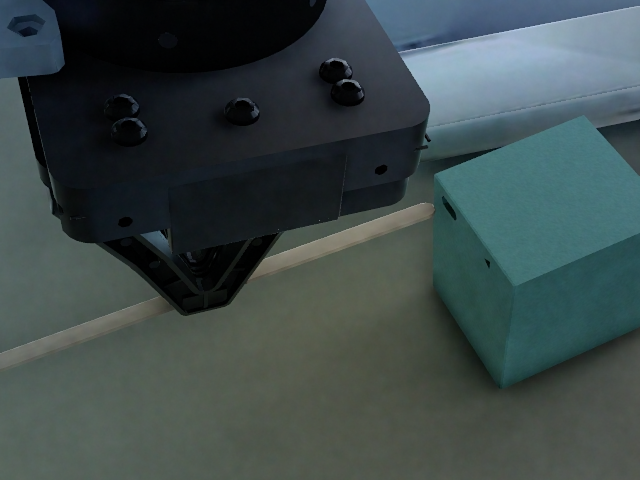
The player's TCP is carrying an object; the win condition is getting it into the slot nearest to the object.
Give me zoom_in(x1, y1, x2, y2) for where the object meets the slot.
zoom_in(330, 120, 470, 260)
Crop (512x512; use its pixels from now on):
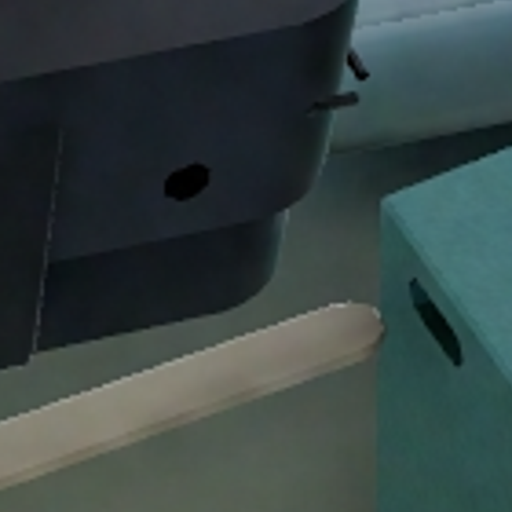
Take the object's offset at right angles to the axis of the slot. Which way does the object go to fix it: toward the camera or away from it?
Toward the camera, 6 mm.
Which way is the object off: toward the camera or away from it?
Away from the camera, 6 mm.
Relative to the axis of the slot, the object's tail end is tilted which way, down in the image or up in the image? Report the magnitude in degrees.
2 deg up
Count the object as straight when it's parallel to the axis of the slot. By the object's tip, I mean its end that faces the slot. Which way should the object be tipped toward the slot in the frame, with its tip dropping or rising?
rising
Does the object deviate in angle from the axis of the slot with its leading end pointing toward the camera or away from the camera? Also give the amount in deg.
4 deg toward
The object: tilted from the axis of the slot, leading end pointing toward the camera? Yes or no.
yes
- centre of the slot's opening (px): (435, 323)
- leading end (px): (382, 319)
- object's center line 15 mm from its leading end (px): (202, 384)
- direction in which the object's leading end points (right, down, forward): [0.94, -0.33, 0.12]
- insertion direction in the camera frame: [0.91, -0.37, 0.18]
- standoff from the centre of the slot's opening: 2 mm
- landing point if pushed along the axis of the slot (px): (402, 311)
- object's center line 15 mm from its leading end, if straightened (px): (208, 390)
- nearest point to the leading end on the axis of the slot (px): (415, 331)
